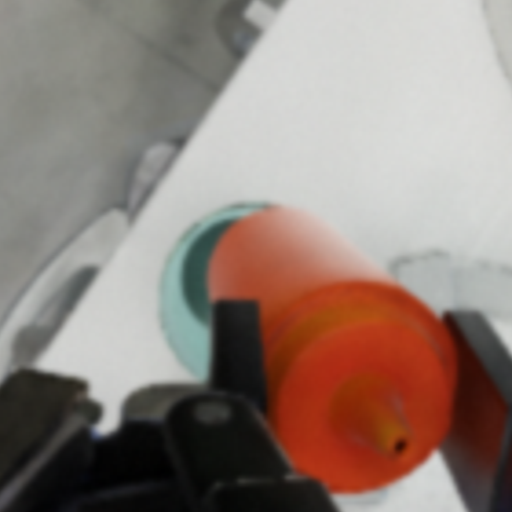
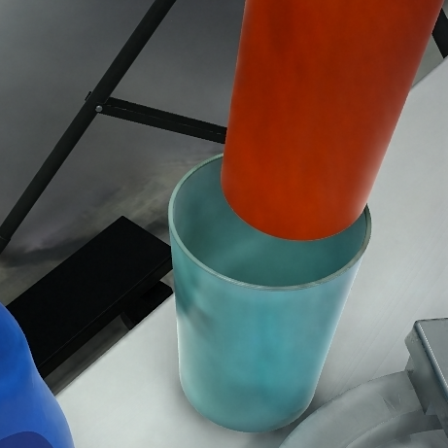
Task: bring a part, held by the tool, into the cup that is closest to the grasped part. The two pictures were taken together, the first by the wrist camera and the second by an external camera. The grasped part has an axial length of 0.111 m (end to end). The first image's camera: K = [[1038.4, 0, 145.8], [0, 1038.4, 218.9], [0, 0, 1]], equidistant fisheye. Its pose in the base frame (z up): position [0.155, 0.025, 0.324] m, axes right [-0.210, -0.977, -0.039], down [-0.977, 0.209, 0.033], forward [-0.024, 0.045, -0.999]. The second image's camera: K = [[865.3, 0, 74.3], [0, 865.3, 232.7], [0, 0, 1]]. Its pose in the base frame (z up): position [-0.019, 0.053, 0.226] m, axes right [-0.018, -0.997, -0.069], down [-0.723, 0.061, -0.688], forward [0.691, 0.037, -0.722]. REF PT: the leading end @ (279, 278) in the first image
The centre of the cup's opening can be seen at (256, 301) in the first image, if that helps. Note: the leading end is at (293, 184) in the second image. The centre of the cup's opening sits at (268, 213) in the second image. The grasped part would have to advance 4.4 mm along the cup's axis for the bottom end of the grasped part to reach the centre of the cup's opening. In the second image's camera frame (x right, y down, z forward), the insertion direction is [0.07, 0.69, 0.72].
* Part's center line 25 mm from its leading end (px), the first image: (296, 303)
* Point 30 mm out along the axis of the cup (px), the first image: (266, 317)
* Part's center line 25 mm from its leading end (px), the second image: (312, 109)
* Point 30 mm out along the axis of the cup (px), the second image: (281, 112)
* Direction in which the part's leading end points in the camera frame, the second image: [0.04, 0.59, 0.81]
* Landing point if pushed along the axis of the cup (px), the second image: (290, 197)
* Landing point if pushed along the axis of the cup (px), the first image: (278, 276)
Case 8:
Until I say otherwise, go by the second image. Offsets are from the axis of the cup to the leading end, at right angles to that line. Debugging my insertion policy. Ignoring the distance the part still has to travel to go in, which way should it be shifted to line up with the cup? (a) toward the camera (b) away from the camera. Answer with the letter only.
a
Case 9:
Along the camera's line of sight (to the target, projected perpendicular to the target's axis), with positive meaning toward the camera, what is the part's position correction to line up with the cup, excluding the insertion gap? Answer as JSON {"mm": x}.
{"mm": 6}
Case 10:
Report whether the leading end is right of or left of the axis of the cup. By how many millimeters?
5 mm right
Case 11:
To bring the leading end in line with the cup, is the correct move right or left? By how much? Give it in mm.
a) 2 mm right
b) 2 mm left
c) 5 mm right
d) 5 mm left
d
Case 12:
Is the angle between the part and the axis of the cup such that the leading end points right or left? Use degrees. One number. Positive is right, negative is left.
-4
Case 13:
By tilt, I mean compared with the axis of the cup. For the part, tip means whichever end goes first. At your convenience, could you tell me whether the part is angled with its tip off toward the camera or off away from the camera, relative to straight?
Away
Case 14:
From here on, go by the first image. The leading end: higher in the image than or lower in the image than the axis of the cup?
Higher
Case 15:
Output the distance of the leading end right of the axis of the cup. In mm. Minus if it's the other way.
5
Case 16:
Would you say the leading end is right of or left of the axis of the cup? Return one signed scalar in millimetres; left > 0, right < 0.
-5
